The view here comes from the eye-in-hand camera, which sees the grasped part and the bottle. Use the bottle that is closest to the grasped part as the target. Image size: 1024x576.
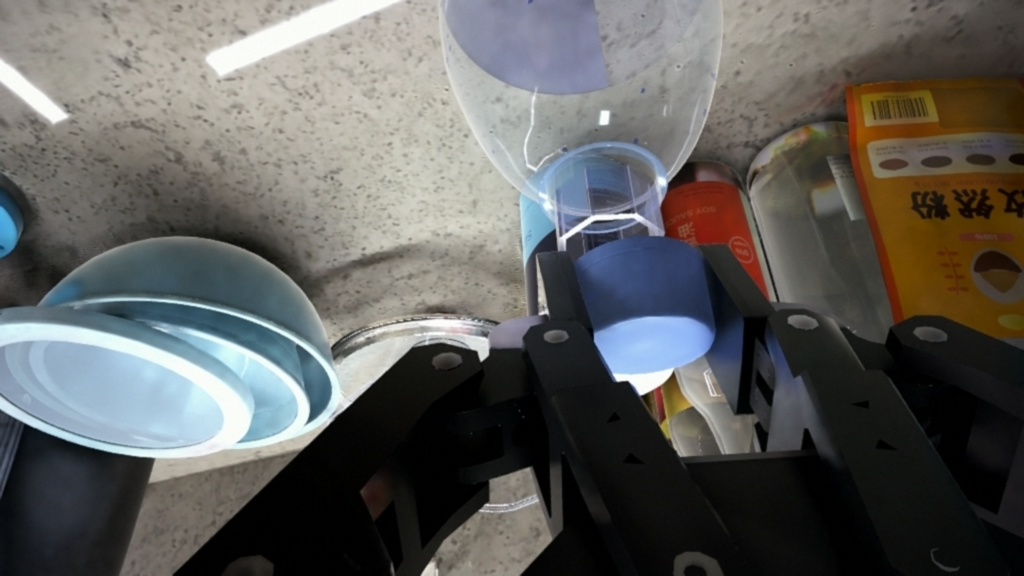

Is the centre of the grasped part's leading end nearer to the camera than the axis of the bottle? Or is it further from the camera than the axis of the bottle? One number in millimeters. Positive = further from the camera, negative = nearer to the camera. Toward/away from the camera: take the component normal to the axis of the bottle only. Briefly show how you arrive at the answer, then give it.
Leading end at x=634, y=273, bottle at x=610, y=248
Gap along the axis ≈ 5.2 mm
Pushed straight on, it lands at x=631, y=255
Its miss has a component of 9.7 px further from the camera
Scale that way ≈ 2.68 px/mm
Offset = 9.7 / 2.68 = 3.6 mm
So: 3.6
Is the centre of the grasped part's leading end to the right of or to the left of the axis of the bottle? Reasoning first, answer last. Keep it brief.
Leading end at x=634, y=273, bottle at x=610, y=248
Gap along the axis ≈ 5.2 mm
Pushed straight on, it lands at x=631, y=255
Its miss has a component of 19.3 px to the right
Scale that way ≈ 4.49 px/mm
Offset = 19.3 / 4.49 = 4.3 mm
So: right
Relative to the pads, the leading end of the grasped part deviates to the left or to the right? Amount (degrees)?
1° right
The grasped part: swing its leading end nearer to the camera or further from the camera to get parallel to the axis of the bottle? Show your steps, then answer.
If it were straight, the grasped part would be seen about 55° from end-on
It's seen about 59° from end-on
Its rear end leans 59 - 55 = 4° further from the camera, so its leading end points nearer to the camera
So: further
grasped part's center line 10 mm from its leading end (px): x=640, y=312
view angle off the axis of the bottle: 52°
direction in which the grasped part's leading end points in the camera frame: [-0.05, -0.86, 0.51]
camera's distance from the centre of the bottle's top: 17.0 cm
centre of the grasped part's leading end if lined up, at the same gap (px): x=613, y=266
